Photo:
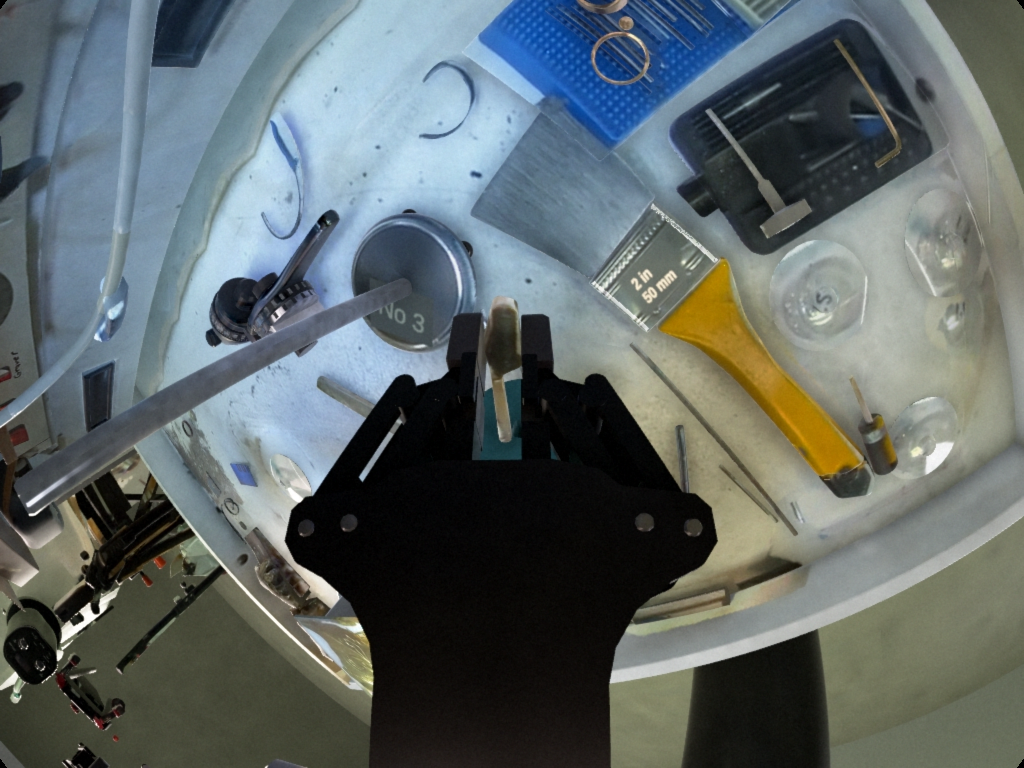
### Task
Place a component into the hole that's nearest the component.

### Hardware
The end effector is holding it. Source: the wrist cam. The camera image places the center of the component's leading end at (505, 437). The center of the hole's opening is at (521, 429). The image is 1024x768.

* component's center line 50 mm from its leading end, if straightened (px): (480, 352)
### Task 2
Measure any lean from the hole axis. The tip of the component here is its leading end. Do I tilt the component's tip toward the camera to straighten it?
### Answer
No.
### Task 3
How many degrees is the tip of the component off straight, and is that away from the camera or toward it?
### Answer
2.7°, toward the camera
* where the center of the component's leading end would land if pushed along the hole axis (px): (505, 437)
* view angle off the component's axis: 34.5°
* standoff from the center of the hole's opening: 0 mm
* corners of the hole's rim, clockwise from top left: (515, 419), (532, 422), (526, 439), (509, 435)
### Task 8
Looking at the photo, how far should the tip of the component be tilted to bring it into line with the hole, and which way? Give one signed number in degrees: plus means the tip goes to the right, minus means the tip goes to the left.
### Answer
4.9°
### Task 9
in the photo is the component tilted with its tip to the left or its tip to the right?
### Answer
left
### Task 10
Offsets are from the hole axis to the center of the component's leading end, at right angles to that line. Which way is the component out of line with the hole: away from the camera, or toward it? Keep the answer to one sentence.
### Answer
It is out of line toward the camera.
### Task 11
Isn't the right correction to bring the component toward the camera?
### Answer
No
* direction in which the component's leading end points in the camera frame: [0.07, 0.66, 0.75]
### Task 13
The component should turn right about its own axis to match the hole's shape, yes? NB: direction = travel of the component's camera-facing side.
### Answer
no
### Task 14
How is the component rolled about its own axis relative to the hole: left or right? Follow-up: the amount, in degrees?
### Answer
right, 18.6°
